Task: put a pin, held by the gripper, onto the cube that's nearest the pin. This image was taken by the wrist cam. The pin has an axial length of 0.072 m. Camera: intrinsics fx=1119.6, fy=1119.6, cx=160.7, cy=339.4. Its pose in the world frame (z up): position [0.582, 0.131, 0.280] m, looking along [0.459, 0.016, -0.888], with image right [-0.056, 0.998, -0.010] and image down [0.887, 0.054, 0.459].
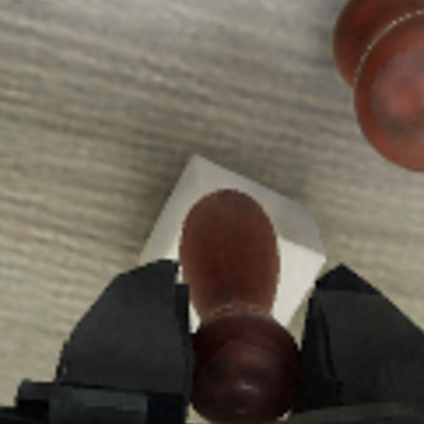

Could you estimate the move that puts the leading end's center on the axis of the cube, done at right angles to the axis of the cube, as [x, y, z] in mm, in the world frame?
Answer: [13.4, 2.3, 0.0]
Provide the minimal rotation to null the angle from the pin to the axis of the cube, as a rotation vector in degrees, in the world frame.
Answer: [-1, 3, 0]
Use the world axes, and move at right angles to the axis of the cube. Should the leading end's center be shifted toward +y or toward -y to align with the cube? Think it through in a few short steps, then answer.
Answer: Move to the right ≈ -0.2 mm, along [-0.18, 0.98, 0.00]
Move further from the camera ≈ 13.6 mm, along [0.98, 0.18, 0.00]
y: -0.2 × 0.98 + 13.6 × 0.18 = 2.3 mm
So: +y
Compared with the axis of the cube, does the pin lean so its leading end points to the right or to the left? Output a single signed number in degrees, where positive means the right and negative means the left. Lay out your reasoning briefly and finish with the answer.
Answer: Leading end at (226, 228)
50 mm back along its center line: (237, 332)
If it were straight, that would be at (239, 345)
The difference has a component of 0.3 px to the left
At about 6.3 px/mm, that's 0.3 / 6.3 = 0.0 mm
Its back end leans asin(0.0 / 50) = 0° that way
So: 0
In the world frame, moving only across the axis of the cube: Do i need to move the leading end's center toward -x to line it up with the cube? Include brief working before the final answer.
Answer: Move to the right ≈ -0.2 mm, along [-0.18, 0.98, 0.00]
Move further from the camera ≈ 13.6 mm, along [0.98, 0.18, 0.00]
x: -0.2 × -0.18 + 13.6 × 0.98 = 13.4 mm
So: No
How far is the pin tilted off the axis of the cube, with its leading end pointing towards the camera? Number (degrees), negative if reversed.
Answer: -3
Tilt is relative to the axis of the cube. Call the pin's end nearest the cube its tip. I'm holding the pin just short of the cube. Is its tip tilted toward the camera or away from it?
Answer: Away from the camera.
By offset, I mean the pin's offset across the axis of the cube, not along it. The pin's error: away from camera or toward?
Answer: Toward the camera.
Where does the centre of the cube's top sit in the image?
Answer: (231, 287)
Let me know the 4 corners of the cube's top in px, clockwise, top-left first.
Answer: (197, 198), (328, 258), (262, 369), (136, 314)
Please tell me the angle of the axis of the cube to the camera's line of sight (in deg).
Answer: 25°
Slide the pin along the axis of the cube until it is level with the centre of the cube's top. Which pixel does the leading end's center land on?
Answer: (225, 225)
